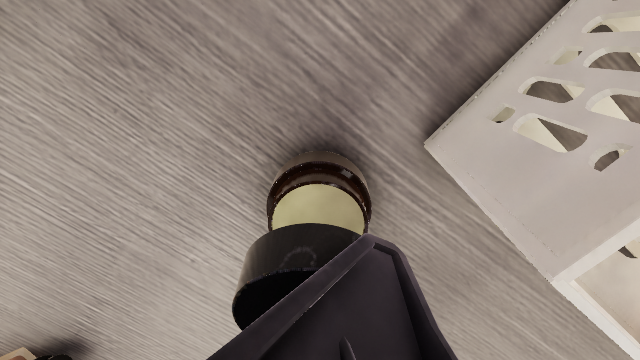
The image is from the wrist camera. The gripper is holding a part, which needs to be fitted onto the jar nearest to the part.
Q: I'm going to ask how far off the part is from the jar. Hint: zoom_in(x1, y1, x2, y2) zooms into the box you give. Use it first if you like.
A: zoom_in(210, 110, 460, 360)
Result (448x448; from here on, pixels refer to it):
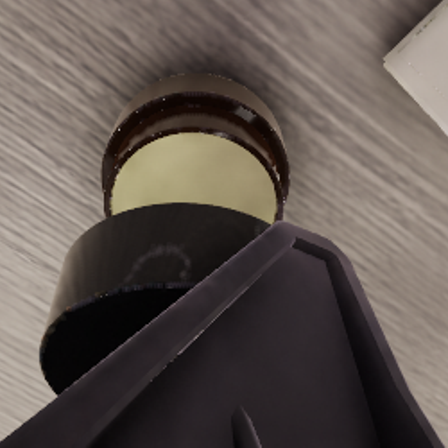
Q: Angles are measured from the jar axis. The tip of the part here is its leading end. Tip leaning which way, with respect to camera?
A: Toward the camera.
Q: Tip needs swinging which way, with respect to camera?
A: Away from the camera.
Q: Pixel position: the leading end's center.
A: [188, 292]
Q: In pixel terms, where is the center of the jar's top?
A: [193, 209]
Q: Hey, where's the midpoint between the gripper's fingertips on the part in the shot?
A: [171, 304]
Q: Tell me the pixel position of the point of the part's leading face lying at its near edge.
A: [193, 202]
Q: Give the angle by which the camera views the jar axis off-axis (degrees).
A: 30.7
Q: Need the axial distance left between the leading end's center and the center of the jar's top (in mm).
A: 28
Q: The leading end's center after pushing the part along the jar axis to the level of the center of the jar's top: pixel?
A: [193, 210]
